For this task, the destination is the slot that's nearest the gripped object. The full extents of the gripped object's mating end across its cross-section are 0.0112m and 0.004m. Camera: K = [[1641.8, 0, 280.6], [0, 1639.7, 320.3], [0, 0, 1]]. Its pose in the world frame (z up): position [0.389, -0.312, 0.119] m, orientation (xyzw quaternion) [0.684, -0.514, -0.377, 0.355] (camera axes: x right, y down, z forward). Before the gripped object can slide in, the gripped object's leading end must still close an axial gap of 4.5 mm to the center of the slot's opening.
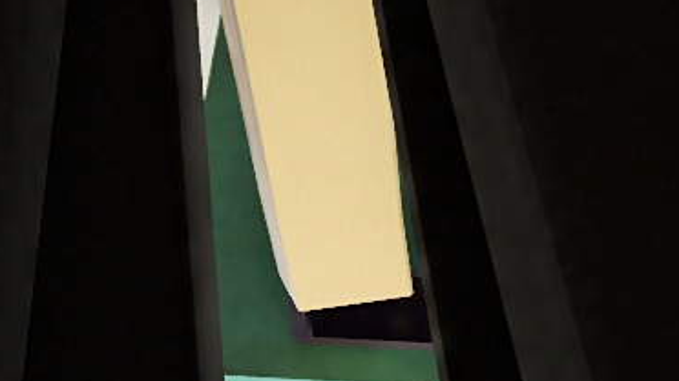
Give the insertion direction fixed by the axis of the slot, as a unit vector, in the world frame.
[-0.95, -0.31, 0.00]

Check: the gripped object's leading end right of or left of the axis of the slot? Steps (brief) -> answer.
Leading end at (345, 285), slot at (370, 306)
Gap along the axis ≈ 4.5 mm
Pushed straight in, it lands at (350, 310)
Its miss has a component of 20.8 px left
Scale that way ≈ 11.31 px/mm
Offset = 20.8 / 11.31 = 1.8 mm
Answer: Left

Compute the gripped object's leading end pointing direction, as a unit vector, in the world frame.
[-0.95, -0.29, -0.10]

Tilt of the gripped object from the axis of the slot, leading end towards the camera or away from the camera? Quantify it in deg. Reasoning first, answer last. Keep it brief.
If it were straight, the gripped object would be seen about 31° from end-on
It's seen about 25° from end-on
Its rear end leans 31 - 25 = 6° towards the camera, so its leading end points away from the camera
Answer: Away, 6 degrees

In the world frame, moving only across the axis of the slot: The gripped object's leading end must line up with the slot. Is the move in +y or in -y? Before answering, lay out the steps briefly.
Move right ≈ 1.8 mm, along [0.30, -0.91, -0.27]
Move away from the camera ≈ 0.0 mm, along [-0.09, 0.26, -0.96]
y: 1.8 × -0.91 + 0.0 × 0.26 = -1.6 mm
Answer: -y

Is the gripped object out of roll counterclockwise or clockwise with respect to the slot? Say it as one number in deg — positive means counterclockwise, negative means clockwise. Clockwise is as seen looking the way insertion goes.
12

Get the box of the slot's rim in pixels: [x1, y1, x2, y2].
[298, 271, 450, 343]

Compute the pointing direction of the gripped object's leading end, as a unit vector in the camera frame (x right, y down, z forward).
[0.12, 0.39, 0.91]

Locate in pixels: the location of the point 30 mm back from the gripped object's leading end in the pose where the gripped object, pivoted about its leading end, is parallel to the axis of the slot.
(306, 71)

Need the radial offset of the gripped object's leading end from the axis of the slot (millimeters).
1.8 mm
